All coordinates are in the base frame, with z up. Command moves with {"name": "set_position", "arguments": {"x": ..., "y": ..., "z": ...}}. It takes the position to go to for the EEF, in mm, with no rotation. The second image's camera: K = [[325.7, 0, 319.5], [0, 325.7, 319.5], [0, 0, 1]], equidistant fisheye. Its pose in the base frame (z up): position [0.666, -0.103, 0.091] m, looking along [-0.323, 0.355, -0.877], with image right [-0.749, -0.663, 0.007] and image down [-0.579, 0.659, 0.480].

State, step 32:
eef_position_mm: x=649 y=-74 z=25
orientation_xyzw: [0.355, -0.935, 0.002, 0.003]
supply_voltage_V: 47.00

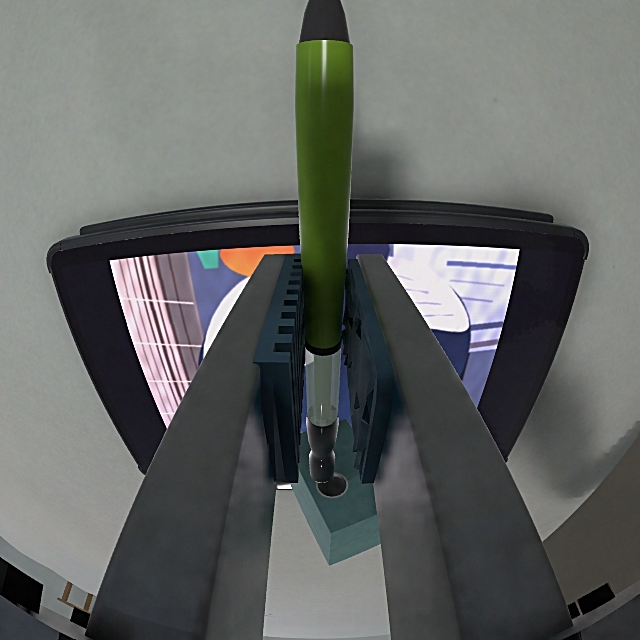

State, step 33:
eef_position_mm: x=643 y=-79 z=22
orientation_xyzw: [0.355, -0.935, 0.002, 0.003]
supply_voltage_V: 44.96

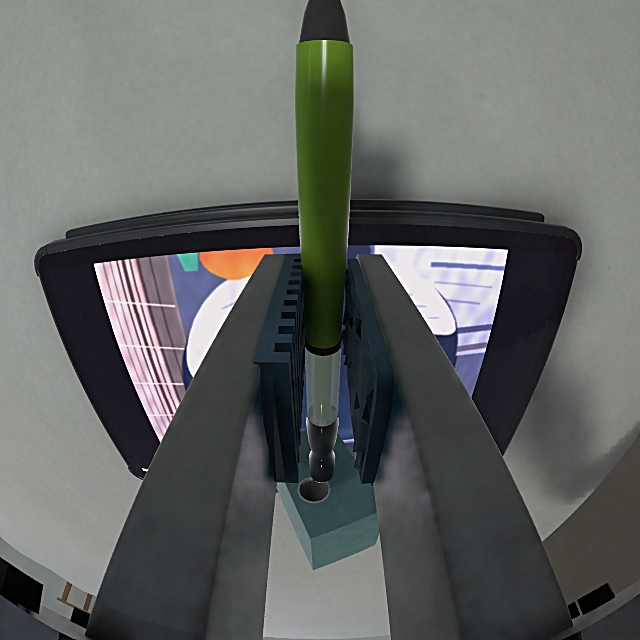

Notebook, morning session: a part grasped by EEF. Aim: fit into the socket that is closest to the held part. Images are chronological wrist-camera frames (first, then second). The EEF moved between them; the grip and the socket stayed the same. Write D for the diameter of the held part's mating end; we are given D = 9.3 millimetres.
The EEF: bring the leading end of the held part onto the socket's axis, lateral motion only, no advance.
{"name": "set_position", "arguments": {"x": 645, "y": -77, "z": 25}}
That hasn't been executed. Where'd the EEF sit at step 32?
x=649 y=-74 z=25
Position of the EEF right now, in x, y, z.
x=643 y=-79 z=22
